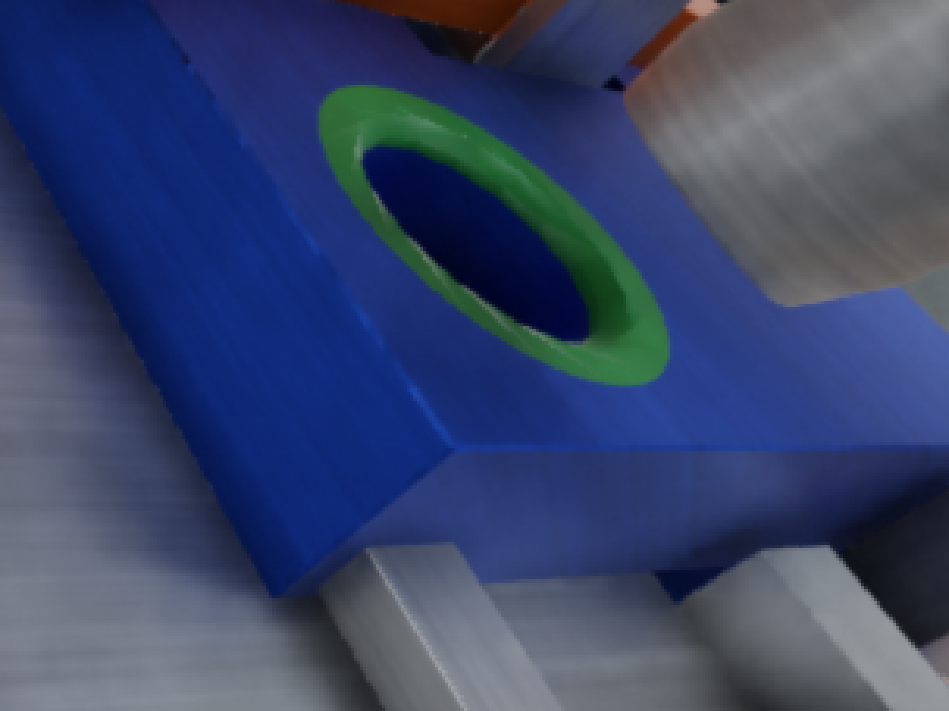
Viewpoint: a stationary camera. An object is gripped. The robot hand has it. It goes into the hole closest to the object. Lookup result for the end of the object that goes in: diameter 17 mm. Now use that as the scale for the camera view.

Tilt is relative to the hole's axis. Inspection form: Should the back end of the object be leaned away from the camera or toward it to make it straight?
The back end should be leaned 11° toward the camera.
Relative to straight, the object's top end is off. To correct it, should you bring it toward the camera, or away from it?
toward
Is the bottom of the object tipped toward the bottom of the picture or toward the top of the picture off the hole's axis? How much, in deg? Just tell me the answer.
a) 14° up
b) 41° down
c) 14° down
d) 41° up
a
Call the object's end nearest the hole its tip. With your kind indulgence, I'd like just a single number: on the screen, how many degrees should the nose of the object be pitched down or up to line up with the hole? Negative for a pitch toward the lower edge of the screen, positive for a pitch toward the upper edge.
-14°
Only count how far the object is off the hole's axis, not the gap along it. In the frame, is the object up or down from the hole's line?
It's down from the line in the frame.
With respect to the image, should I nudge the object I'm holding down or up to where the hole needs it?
up
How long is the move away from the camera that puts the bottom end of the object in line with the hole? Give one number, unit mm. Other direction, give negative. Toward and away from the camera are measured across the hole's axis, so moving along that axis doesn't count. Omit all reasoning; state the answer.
8.4
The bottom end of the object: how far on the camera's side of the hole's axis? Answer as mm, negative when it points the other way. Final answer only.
8.4
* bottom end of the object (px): (701, 197)
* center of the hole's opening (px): (490, 223)
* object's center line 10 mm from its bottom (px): (893, 97)
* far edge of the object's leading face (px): (705, 179)
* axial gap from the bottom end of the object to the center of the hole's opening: 12.6 mm
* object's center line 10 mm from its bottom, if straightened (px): (855, 67)
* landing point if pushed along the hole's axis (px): (537, 335)
